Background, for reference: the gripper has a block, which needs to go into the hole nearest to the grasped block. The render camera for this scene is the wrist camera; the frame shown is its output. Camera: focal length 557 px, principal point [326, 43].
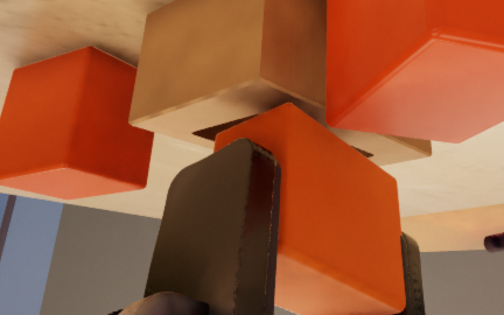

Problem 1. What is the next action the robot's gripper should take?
Tilt the block's rear end 15° farther from the camera, pivoting on its leading end. Move the block 5.3 mm left and 17.8 mm farther from the camera. Then slide it straight in.
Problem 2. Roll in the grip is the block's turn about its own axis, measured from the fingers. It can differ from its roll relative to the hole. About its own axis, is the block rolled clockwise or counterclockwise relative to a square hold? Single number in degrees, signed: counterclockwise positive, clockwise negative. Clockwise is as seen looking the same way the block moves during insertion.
-1
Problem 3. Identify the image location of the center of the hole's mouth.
[288, 145]
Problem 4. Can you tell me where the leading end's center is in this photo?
[312, 156]
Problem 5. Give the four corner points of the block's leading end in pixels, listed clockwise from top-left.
[213, 132], [288, 96], [400, 178], [330, 202]
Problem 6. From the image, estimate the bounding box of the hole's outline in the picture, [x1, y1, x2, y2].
[188, 111, 377, 170]
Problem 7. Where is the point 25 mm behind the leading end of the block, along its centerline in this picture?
[308, 280]
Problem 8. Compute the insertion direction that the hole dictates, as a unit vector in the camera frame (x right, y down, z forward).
[0.00, -0.89, 0.46]
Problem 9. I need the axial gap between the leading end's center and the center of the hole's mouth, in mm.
7.6 mm
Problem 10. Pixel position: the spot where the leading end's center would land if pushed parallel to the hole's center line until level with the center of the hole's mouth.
[312, 121]
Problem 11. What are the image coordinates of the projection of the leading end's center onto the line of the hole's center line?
[287, 177]
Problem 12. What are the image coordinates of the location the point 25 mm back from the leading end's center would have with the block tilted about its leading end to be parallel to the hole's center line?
[310, 288]
